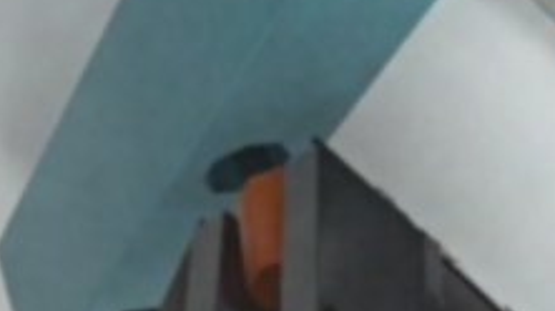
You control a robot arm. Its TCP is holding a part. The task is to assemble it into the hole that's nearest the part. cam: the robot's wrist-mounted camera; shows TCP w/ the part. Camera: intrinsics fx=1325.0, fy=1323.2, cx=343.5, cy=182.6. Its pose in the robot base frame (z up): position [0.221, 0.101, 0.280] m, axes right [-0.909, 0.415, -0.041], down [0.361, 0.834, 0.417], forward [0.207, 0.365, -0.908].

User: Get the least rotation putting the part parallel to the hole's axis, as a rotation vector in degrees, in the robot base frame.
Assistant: [-21, -5, 2]
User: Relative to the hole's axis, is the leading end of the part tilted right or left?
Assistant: right
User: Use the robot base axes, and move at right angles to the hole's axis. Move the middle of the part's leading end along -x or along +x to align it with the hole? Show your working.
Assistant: Move right ≈ -3.2 mm, along [-0.96, 0.11, -0.24]
Move to the far side ≈ 9.5 mm, along [0.24, 0.72, -0.66]
x: -3.2 × -0.96 + 9.5 × 0.24 = 5.4 mm
Answer: +x
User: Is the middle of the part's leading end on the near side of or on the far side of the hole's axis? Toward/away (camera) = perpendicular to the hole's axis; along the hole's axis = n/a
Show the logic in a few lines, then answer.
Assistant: Leading end at (279,195), hole at (246,168)
Gap along the axis ≈ 11.1 mm
Pushed straight in, it lands at (255,135)
Its miss has a component of 27.9 px to the near side
Scale that way ≈ 2.94 px/mm
Offset = 27.9 / 2.94 = 9.5 mm
Answer: near side
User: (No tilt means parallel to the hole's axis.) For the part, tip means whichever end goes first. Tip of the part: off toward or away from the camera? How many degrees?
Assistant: Away, 19°
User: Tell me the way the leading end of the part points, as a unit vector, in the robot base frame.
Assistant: [0.02, -0.40, -0.92]
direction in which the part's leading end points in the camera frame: [-0.14, -0.71, 0.69]
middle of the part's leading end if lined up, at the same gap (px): (269,227)
